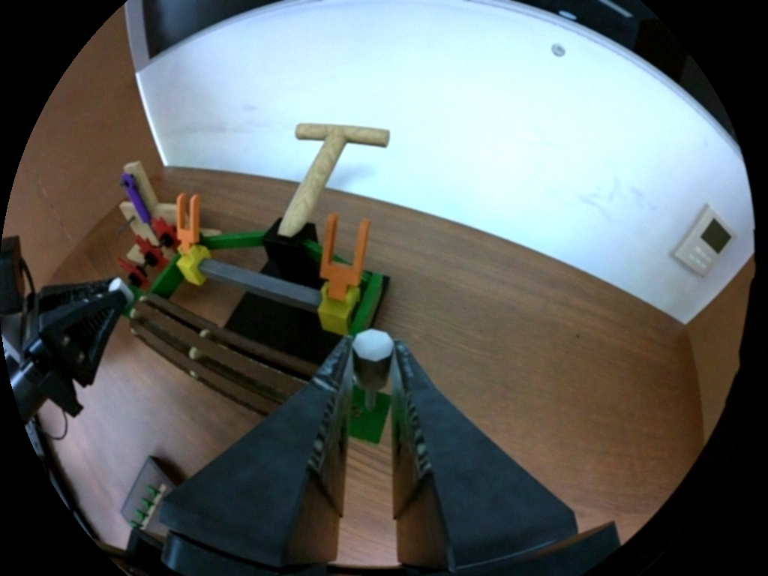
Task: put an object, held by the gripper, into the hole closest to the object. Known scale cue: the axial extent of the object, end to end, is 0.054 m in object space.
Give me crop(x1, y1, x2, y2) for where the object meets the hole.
crop(320, 330, 420, 430)
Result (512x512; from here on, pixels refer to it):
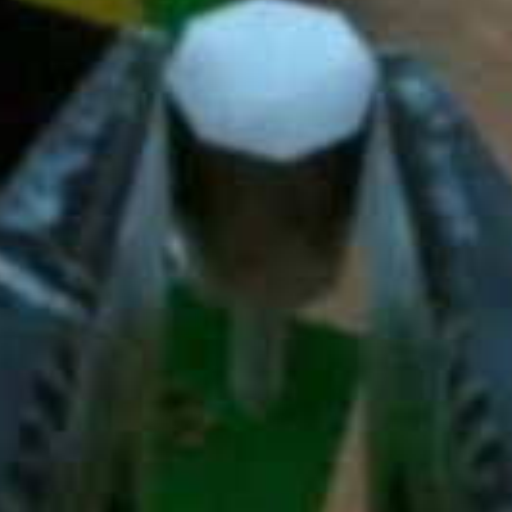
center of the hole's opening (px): (186, 415)
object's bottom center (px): (254, 410)
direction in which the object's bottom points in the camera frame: [-0.06, 0.79, 0.62]
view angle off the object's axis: 26°
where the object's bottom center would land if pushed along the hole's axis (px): (254, 415)
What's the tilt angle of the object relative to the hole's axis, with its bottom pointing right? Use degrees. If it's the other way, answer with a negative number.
-1
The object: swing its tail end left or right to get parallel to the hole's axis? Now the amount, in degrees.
left, 1°
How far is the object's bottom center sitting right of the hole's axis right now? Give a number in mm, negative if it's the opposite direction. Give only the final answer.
6.9
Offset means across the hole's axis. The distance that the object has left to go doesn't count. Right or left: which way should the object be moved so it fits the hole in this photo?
left
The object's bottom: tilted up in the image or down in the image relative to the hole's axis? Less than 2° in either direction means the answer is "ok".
down
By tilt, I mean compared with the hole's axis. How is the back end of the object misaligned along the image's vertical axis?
Tilted up
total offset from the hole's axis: 6.9 mm
